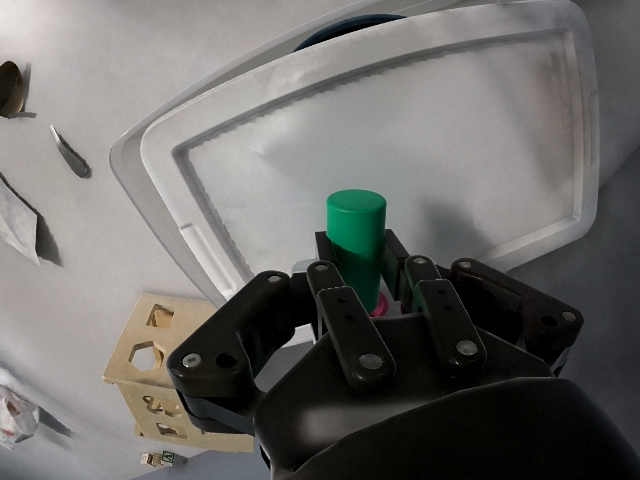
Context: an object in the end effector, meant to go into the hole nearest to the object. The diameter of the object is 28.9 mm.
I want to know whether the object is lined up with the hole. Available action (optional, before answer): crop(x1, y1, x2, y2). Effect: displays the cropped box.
crop(250, 140, 460, 350)
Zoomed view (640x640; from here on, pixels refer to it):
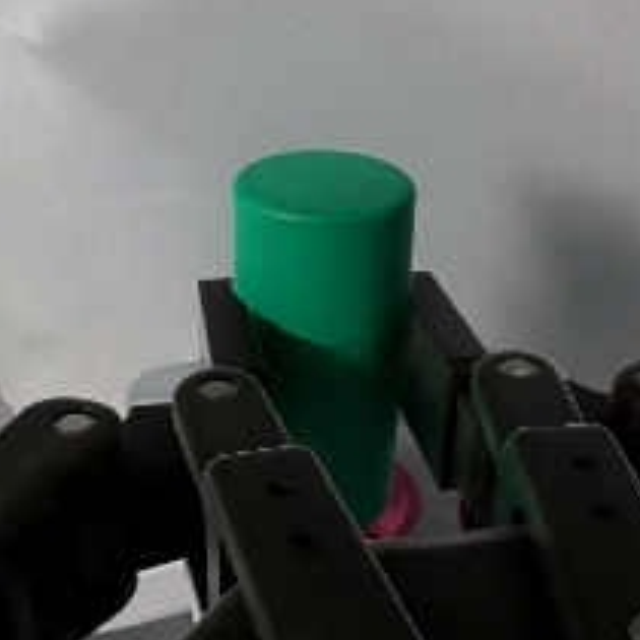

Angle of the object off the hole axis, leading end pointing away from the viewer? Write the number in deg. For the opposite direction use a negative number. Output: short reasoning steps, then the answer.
If it were straight, the object would be seen about 48° from end-on
It's seen about 51° from end-on
Its tail end leans 51 - 48 = 3° away from the viewer, so its leading end points toward the viewer
Answer: -3

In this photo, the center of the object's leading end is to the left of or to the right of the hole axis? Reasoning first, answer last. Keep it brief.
Leading end at (313, 491), hole at (325, 502)
Gap along the axis ≈ 2.8 mm
Pushed straight in, it lands at (313, 502)
Its miss has a component of 11.7 px to the left
Scale that way ≈ 5.36 px/mm
Offset = 11.7 / 5.36 = 2.2 mm
Answer: left

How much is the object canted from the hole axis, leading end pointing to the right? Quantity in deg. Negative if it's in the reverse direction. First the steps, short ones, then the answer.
Leading end at (313, 491)
50 mm back along its center line: (322, 245)
If it were straight, that would be at (298, 253)
The difference has a component of 24.8 px to the right
At about 6.32 px/mm, that's 24.8 / 6.32 = 3.9 mm
Its tail end leans asin(3.9 / 50) = 4° that way, so its leading end points to the left
Answer: -4
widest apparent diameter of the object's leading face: 155 px
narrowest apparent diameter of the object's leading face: 97 px
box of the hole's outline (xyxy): [244, 450, 406, 560]
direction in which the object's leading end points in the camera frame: [0.02, 0.88, 0.48]
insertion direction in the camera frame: [0.10, 0.85, 0.52]
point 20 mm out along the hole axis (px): (321, 418)
